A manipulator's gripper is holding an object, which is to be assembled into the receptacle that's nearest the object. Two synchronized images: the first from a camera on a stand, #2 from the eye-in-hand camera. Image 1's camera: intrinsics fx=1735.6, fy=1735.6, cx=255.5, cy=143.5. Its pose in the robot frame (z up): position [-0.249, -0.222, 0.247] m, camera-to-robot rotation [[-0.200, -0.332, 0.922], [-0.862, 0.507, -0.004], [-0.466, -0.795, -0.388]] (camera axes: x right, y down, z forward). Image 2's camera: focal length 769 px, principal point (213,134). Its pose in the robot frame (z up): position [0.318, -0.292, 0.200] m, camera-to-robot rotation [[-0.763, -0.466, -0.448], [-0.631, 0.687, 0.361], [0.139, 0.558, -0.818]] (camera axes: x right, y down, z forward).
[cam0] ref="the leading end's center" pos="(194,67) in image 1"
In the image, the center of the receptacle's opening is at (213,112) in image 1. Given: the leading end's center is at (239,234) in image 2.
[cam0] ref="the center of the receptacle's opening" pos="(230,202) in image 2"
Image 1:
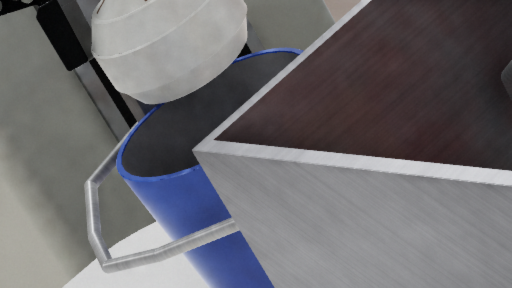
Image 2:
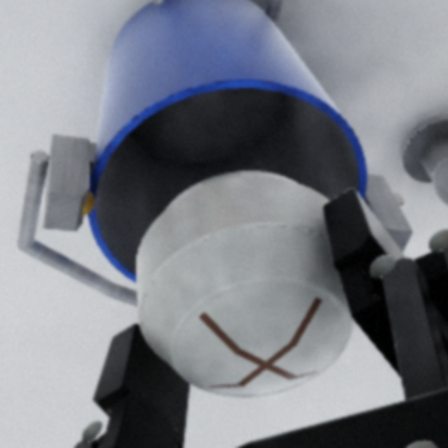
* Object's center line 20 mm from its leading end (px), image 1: (158,12)
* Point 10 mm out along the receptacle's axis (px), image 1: (197,84)
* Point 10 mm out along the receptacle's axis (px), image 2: (237,230)
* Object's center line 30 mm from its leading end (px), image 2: (262,347)
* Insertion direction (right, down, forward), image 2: [-0.14, -0.56, 0.82]
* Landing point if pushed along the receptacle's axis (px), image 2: (228,193)
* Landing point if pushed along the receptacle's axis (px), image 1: (217,106)
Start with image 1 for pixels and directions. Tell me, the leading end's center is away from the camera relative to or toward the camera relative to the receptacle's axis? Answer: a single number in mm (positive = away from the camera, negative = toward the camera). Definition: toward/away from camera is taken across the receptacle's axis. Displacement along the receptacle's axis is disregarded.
2.0
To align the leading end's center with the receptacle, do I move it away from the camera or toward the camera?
Toward
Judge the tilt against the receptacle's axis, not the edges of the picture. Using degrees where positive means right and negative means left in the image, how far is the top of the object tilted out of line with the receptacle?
-2°
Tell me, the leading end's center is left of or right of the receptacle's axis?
Right
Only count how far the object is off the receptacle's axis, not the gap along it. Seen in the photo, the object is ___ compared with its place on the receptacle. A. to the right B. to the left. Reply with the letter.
A
